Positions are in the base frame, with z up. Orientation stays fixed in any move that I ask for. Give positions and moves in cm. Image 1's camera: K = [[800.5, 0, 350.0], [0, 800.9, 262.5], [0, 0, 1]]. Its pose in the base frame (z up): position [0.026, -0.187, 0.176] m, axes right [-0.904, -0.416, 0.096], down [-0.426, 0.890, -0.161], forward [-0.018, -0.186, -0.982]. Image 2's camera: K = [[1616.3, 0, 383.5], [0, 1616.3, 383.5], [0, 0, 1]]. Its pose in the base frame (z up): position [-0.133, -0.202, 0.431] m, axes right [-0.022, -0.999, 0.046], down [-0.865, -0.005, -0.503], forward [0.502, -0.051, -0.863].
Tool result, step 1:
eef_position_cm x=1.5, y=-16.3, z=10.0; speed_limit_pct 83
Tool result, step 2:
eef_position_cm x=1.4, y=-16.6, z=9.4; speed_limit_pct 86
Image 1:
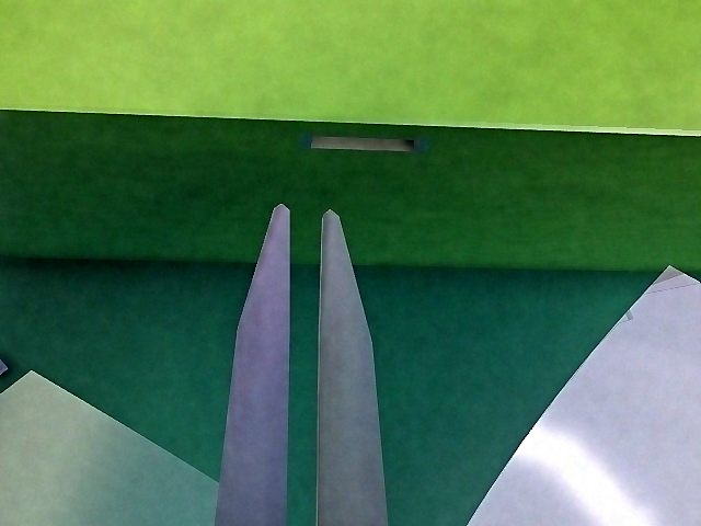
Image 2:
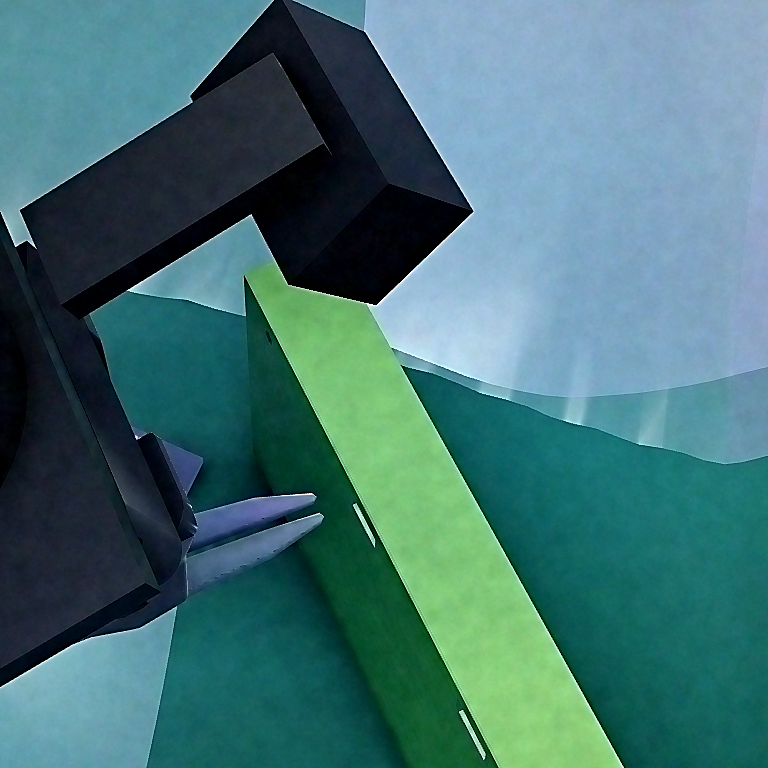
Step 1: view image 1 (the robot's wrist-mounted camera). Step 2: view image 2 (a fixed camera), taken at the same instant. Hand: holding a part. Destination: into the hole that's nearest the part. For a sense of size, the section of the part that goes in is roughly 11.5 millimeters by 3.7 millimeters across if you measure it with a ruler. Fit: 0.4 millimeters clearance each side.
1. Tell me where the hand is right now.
x=1.4, y=-16.6, z=9.4
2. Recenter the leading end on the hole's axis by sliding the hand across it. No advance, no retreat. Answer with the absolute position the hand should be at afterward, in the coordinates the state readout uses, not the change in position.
x=0.8, y=-16.9, z=9.2
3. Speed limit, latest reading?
86%
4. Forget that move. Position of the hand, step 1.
x=1.5, y=-16.3, z=10.0
